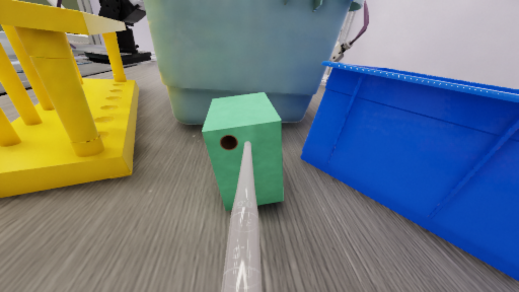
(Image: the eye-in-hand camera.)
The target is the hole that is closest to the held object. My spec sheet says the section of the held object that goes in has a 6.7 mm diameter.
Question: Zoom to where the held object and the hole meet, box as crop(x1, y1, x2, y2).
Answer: crop(180, 90, 290, 200)
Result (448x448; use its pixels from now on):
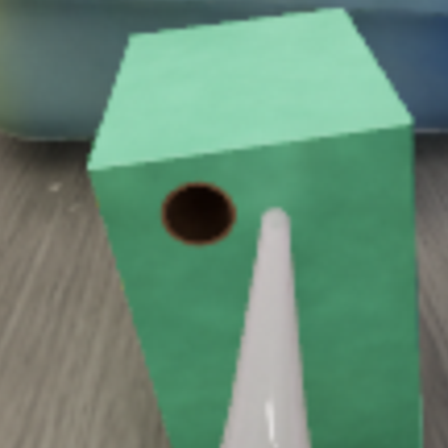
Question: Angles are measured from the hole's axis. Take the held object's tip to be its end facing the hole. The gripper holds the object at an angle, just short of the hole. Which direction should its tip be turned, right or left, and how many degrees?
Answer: Left, 5 degrees
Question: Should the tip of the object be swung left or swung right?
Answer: It should be swung left.
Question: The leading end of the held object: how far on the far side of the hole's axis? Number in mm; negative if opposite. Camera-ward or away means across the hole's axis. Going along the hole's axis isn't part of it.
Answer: +0.8
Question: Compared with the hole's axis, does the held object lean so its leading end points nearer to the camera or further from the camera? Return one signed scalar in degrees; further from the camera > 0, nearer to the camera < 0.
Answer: +4
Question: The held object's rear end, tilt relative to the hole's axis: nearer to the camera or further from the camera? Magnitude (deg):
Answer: nearer, 4°
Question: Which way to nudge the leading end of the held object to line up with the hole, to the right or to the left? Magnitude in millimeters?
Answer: left, 8.8 mm
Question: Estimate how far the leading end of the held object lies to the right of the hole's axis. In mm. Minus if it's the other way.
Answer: +8.8
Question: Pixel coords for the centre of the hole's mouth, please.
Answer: (198, 214)
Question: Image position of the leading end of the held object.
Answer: (275, 220)
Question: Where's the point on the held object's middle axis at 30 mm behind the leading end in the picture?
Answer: (268, 390)
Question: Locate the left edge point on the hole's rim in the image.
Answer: (165, 216)
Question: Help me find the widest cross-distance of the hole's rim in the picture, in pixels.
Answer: 66 px
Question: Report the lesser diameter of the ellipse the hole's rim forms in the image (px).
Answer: 56 px
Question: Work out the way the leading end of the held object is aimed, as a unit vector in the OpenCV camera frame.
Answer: [-0.04, -0.46, 0.89]
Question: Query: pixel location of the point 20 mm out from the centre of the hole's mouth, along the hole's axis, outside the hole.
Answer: (195, 323)
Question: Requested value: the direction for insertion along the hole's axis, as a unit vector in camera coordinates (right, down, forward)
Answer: [-0.13, -0.51, 0.85]
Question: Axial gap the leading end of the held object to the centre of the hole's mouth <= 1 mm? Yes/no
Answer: yes
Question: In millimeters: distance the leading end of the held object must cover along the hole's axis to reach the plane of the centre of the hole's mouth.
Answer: 0.9 mm
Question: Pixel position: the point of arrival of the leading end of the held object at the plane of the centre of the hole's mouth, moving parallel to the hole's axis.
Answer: (274, 216)
